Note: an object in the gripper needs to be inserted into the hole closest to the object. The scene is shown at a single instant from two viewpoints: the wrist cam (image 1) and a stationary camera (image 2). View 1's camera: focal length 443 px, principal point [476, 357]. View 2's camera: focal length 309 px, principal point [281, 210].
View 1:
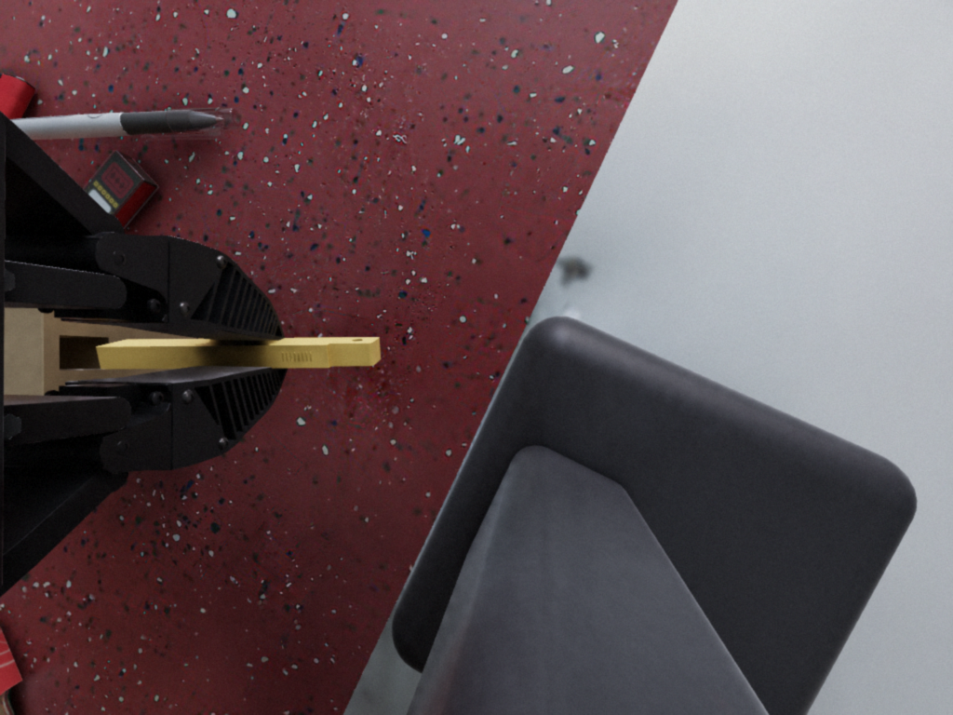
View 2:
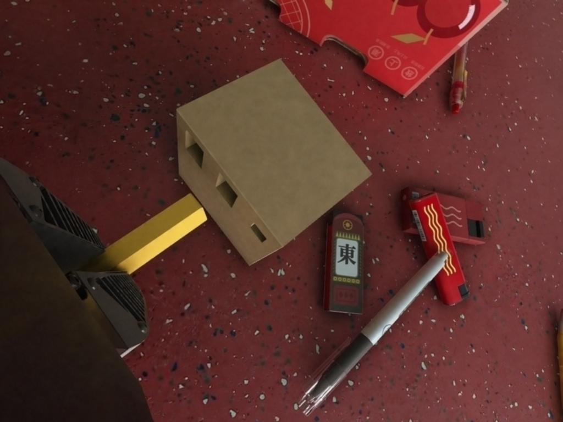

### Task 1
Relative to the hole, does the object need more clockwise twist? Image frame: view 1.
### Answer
Yes.
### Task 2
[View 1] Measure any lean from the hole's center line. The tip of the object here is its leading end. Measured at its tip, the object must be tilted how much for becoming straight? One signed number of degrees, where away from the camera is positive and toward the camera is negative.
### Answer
+5°
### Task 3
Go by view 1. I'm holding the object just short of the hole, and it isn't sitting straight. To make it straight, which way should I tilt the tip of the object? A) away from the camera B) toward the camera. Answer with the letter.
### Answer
A
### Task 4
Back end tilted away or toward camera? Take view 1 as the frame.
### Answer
away
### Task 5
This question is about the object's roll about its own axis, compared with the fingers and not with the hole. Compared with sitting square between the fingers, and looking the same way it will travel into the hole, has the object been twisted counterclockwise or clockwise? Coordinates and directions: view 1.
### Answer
counterclockwise
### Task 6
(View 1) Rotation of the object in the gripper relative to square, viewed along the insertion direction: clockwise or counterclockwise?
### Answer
Counterclockwise
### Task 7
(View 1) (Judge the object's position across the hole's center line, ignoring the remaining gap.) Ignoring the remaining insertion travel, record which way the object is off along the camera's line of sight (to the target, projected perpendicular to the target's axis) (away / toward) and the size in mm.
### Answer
Toward, 2 mm
